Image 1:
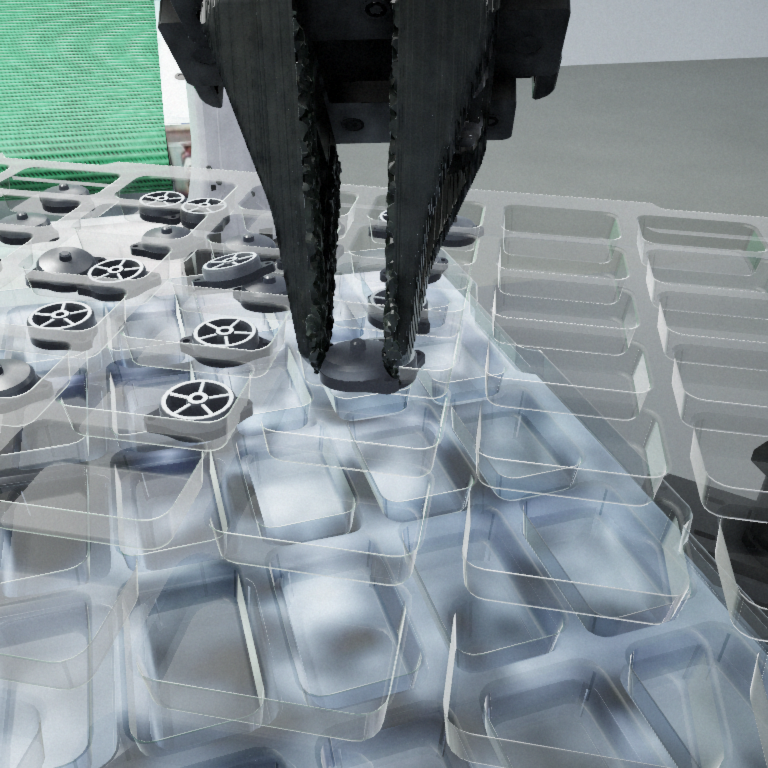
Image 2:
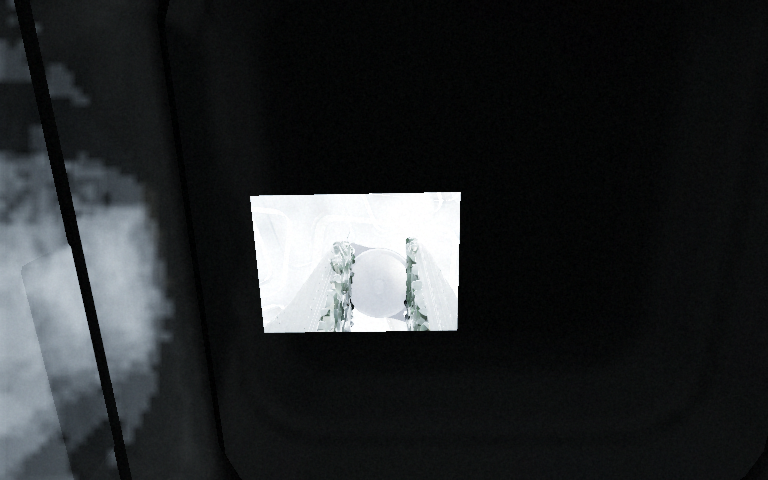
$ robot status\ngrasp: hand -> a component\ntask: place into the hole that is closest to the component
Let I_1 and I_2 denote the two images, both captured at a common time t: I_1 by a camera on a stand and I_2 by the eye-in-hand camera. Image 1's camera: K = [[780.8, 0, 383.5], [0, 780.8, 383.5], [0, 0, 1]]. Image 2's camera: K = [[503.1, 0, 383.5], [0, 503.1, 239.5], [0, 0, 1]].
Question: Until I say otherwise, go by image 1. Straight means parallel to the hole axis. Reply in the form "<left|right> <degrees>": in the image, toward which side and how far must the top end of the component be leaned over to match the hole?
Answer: right 3.5

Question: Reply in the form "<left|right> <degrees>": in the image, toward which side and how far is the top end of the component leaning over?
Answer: left 3.5

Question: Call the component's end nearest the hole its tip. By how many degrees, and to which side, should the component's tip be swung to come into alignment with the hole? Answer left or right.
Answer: 3.5 degrees, left

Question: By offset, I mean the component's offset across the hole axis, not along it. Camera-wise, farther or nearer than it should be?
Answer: Farther

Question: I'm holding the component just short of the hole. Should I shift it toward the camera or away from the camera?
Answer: I should shift it toward the camera.

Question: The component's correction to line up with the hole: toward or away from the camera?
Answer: Toward

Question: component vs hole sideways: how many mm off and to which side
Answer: 0.8 mm, right

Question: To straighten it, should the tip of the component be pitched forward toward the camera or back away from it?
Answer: The tip should be pitched back away from the camera.

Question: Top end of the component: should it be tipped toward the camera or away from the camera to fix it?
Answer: toward
